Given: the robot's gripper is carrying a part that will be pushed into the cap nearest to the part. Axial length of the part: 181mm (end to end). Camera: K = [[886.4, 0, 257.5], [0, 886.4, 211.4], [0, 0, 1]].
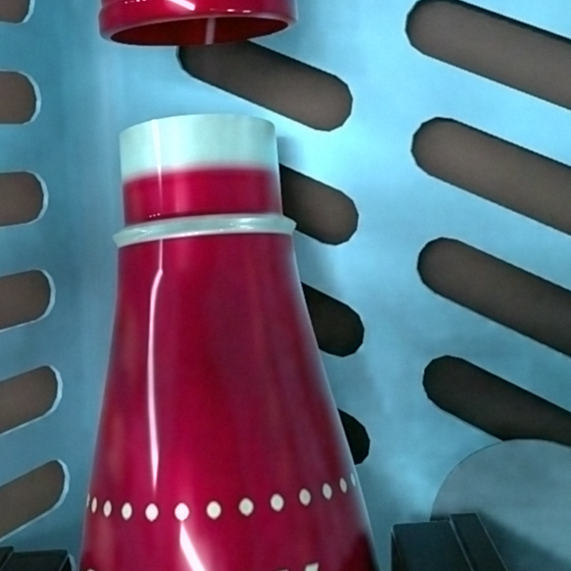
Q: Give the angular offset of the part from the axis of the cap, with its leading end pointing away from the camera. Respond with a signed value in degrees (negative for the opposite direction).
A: 11
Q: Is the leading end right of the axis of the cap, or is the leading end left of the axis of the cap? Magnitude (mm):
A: left, 1.9 mm
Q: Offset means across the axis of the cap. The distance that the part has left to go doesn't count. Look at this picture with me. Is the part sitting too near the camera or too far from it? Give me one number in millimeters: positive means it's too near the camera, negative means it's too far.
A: -16.6 mm
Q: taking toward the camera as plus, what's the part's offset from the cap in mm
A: -16.6 mm
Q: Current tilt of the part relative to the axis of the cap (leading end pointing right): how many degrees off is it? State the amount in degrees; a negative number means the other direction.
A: 1
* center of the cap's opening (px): x=199, y=32
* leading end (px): x=197, y=133
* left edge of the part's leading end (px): x=119, y=138
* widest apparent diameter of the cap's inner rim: 179 px
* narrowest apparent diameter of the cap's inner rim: 27 px
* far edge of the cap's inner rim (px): x=200, y=44
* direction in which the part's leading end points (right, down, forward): [-0.08, -0.99, 0.13]
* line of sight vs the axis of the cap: 82°
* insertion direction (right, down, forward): [-0.08, -1.00, -0.06]
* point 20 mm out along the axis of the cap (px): x=210, y=153
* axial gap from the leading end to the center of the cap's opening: 15.9 mm
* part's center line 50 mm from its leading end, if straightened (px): x=220, y=399
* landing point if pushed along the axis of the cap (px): x=190, y=46
